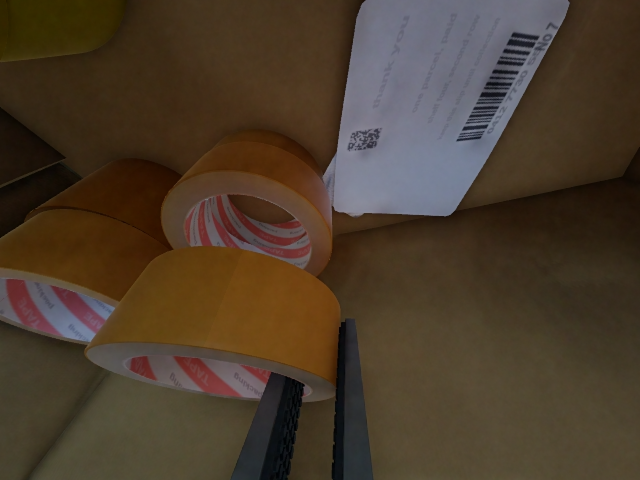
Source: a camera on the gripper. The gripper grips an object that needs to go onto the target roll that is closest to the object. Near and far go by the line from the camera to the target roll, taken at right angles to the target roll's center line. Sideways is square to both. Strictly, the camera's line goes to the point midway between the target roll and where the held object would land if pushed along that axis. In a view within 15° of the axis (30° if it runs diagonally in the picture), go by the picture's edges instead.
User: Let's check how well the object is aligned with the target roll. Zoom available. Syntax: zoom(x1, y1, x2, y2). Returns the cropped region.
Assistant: zoom(80, 140, 410, 470)
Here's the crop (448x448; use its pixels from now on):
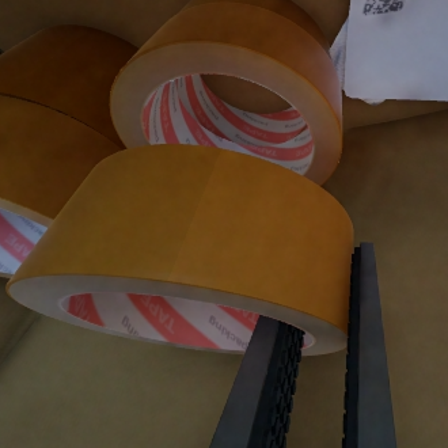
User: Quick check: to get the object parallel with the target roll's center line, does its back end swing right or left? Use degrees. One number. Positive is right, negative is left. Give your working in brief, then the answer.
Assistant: Leading end at (228, 226)
30 mm back along its center line: (201, 310)
If it were straight, that would be at (204, 309)
The difference has a component of 2.4 px left
At about 3.13 px/mm, that's 2.4 / 3.13 = 0.8 mm
Its back end leans asin(0.8 / 30) = 2° that way, so its leading end points right
Final answer: 2
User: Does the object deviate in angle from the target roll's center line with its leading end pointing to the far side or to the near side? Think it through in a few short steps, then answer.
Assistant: If it were straight, the object would be seen about 63° from end-on
It's seen about 66° from end-on
Its back end leans 66 - 63 = 3° to the far side, so its leading end points to the near side
Final answer: near side
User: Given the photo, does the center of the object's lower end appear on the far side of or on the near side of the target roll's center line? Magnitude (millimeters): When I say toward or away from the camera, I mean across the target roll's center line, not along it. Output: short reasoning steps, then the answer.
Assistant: Leading end at (228, 226), target roll at (231, 144)
Gap along the axis ≈ 34.6 mm
Pushed straight on, it lands at (246, 161)
Its miss has a component of 11.8 px to the far side
Scale that way ≈ 1.38 px/mm
Offset = 11.8 / 1.38 = 8.6 mm
Final answer: 8.6 mm to the far side
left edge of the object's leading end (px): (90, 193)
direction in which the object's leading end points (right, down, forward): [0.07, -0.73, 0.68]
